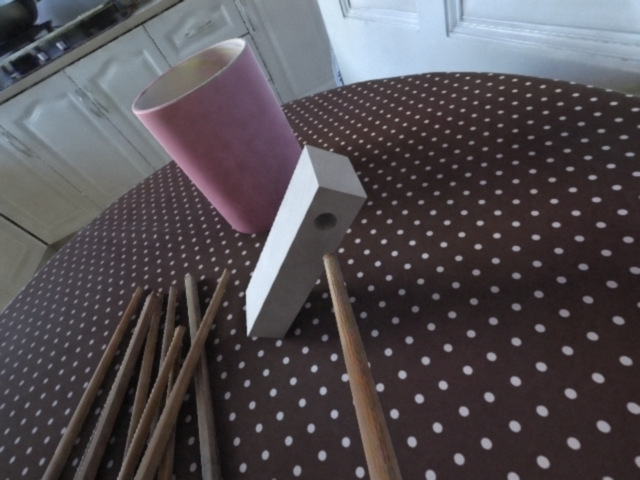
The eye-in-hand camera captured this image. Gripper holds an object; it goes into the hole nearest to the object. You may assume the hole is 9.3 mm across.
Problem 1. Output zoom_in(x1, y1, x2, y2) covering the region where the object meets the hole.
zoom_in(250, 180, 400, 330)
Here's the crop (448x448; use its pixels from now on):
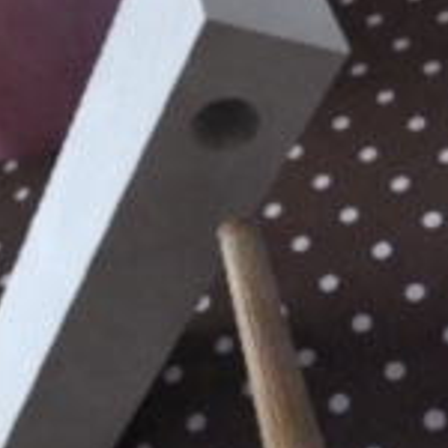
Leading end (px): [237, 227]
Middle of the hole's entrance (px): [225, 125]
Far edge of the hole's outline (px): [232, 150]
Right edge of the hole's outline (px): [259, 115]
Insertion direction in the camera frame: [-0.19, -0.69, 0.70]
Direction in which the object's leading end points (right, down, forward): [-0.17, -0.69, 0.71]
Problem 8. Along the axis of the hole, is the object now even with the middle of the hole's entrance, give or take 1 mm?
No
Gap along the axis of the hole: 16.3 mm
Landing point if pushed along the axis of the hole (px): [212, 139]
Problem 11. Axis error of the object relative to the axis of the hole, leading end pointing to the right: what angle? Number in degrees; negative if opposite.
1.2
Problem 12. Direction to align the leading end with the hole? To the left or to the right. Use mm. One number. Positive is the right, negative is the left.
2.1
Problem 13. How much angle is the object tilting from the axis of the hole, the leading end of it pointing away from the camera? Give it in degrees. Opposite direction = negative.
0.4
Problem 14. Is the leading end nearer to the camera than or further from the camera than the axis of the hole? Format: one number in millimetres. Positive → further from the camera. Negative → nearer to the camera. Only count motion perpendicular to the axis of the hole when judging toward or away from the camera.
1.7
